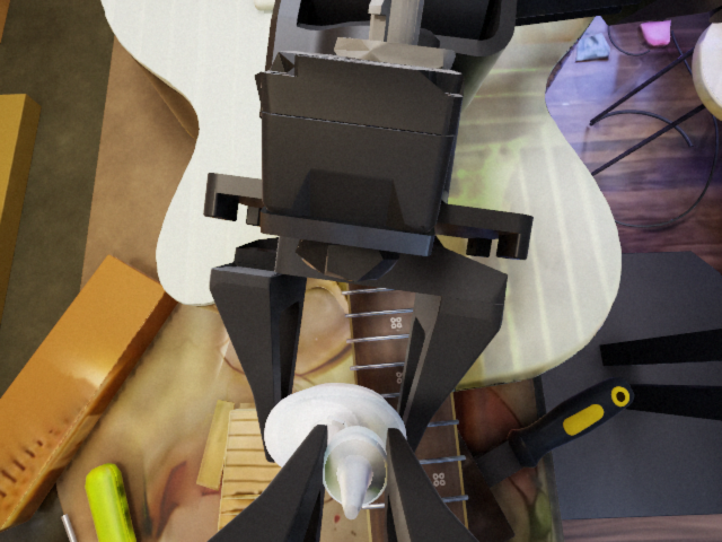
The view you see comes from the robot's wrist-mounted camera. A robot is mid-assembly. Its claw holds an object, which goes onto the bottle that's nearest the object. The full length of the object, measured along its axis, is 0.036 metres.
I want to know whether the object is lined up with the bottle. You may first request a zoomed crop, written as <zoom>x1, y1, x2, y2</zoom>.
<zoom>300, 370, 450, 520</zoom>
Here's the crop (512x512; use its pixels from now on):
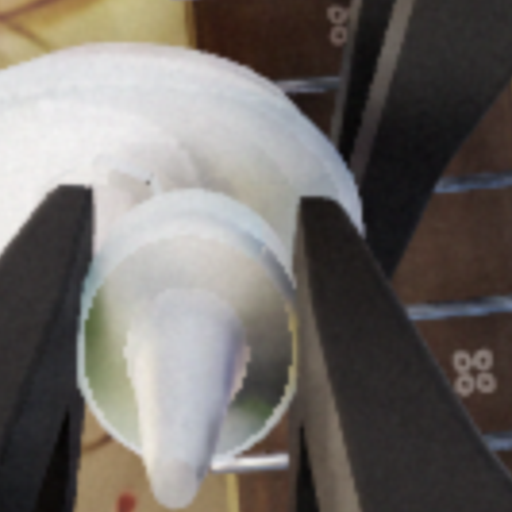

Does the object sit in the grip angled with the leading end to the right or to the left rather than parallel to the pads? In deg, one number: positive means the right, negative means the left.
0

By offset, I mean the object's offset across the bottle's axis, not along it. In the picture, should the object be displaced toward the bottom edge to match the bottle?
No

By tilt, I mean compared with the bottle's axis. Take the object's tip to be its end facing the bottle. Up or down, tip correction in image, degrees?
Down 4°

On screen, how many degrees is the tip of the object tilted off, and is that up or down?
4°, up

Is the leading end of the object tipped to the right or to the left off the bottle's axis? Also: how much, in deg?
Right, 1°

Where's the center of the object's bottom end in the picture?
[191, 302]

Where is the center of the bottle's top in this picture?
[97, 243]

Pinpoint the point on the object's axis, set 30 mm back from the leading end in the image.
[178, 445]

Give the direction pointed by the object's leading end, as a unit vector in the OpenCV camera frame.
[0.01, 0.19, 0.98]

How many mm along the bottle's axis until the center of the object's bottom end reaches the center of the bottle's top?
Can't tell exactly from nearly end-on: probably 0 to 12 mm. A look from the side would settle it.
